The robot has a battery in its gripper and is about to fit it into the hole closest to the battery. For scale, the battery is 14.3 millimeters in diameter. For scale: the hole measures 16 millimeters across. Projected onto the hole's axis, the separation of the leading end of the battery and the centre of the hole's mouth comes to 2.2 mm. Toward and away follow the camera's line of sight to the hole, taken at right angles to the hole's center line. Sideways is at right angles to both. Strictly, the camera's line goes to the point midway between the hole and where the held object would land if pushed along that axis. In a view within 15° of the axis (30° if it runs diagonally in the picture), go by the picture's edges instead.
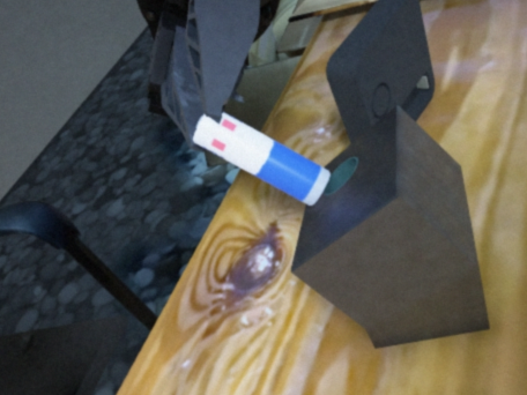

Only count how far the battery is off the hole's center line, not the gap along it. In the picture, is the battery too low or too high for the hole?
It's too low in the picture.
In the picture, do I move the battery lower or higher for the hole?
Move it higher in the picture.
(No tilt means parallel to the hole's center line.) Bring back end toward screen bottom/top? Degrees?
Toward screen top, 11°
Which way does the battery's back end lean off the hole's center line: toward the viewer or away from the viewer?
away
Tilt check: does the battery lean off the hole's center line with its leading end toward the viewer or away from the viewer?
toward
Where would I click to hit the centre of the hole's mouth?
(340, 176)
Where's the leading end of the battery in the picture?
(321, 189)
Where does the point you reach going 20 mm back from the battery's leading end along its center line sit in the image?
(273, 162)
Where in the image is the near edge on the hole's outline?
(346, 180)
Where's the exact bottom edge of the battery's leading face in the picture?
(311, 206)
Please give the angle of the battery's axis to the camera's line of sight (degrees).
81°
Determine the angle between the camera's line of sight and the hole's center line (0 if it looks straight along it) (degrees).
71°
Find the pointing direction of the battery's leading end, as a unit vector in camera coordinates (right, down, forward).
[0.88, 0.47, 0.09]
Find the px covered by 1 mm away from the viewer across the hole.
0.9
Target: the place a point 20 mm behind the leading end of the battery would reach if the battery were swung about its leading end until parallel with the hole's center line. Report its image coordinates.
(280, 154)
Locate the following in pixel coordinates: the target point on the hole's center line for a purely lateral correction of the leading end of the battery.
(335, 172)
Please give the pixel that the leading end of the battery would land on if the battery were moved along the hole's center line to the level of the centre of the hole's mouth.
(325, 193)
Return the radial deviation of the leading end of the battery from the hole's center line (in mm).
8.0 mm
